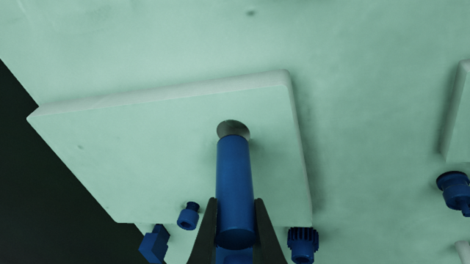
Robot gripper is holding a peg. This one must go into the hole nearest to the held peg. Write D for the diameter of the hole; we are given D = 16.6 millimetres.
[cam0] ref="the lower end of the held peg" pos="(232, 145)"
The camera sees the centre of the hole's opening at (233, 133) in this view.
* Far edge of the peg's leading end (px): (229, 157)
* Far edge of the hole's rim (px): (229, 144)
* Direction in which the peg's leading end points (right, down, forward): [-0.03, -0.65, 0.76]
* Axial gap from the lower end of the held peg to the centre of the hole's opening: 4.4 mm
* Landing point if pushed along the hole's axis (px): (234, 139)
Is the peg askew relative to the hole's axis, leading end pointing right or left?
Left
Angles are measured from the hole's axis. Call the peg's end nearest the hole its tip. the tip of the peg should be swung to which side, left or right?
right
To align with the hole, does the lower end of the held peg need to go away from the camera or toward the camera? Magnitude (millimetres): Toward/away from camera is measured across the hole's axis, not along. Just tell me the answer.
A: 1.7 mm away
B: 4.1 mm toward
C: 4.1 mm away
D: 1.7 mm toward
B
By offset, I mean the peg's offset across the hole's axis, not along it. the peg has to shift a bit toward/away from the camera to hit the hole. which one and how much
toward, 4.1 mm
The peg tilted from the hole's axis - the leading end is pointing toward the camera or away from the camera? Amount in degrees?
Away, 4°
